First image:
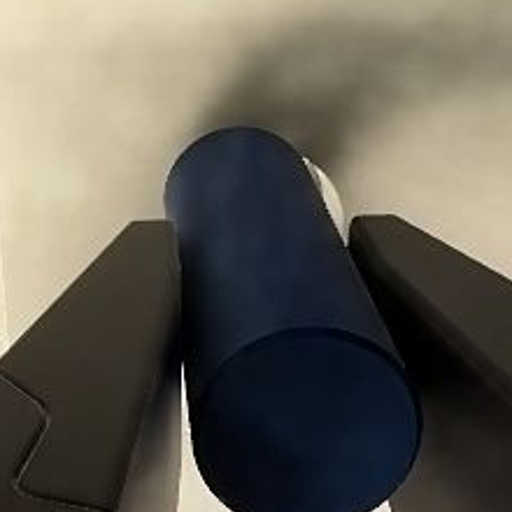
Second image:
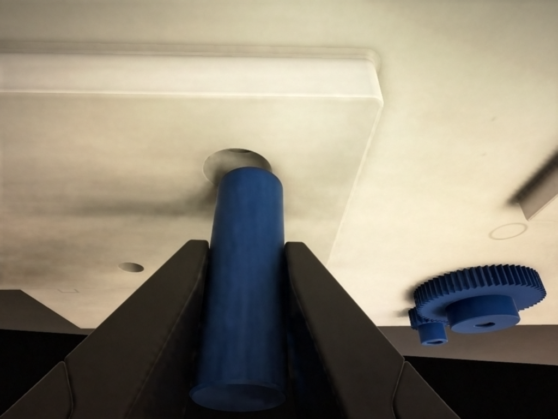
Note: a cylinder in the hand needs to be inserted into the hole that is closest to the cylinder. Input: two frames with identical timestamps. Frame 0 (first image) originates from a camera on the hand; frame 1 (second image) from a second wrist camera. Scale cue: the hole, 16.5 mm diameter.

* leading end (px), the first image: (238, 197)
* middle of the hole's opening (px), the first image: (267, 224)
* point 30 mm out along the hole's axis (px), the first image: (303, 293)
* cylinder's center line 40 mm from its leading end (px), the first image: (289, 373)
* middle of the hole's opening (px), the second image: (237, 171)
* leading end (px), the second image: (250, 189)
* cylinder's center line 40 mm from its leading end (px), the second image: (242, 345)
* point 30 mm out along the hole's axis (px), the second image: (231, 286)
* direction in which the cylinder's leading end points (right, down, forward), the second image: [-0.01, -0.74, 0.67]
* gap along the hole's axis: 2.7 mm
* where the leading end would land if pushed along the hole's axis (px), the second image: (251, 181)
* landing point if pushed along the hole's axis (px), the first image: (236, 192)
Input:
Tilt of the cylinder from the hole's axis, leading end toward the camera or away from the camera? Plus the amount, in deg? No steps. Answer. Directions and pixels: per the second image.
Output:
away, 10°
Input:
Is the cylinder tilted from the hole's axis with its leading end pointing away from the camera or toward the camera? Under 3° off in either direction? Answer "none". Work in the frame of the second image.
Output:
away
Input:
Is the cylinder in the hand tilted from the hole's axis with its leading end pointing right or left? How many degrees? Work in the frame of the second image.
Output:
right, 1°
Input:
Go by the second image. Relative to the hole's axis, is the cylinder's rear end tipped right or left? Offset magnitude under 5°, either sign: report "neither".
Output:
neither
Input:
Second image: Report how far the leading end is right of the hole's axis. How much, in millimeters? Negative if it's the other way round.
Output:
+3.5
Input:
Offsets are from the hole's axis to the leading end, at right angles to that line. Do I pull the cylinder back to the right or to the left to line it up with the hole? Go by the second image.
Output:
left
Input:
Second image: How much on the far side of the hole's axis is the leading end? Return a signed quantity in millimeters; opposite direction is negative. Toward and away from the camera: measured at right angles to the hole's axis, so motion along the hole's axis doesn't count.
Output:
+3.6
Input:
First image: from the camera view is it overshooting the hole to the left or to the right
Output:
to the left
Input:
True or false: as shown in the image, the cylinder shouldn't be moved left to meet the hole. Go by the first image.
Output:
True
